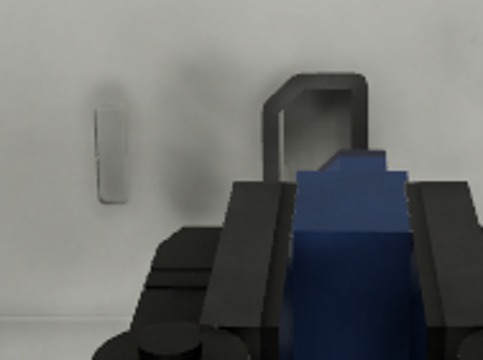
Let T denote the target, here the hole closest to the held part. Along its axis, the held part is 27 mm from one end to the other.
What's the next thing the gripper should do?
Move the held part 5 mm to the left and 3 mm away from the viewer. Then guide it straight in.

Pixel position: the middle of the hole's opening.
(315, 153)

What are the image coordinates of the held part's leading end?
(350, 220)

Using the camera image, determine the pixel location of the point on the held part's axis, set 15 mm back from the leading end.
(351, 277)

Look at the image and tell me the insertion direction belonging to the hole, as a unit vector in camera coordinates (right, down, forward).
[-0.02, -0.30, 0.95]

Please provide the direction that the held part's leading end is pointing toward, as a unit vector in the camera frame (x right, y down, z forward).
[-0.02, -0.32, 0.95]

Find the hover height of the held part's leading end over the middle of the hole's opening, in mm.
31

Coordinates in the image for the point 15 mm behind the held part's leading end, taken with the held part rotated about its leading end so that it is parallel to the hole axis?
(350, 274)

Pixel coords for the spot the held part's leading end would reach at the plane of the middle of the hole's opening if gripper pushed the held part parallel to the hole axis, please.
(352, 133)

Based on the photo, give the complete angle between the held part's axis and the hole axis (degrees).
1
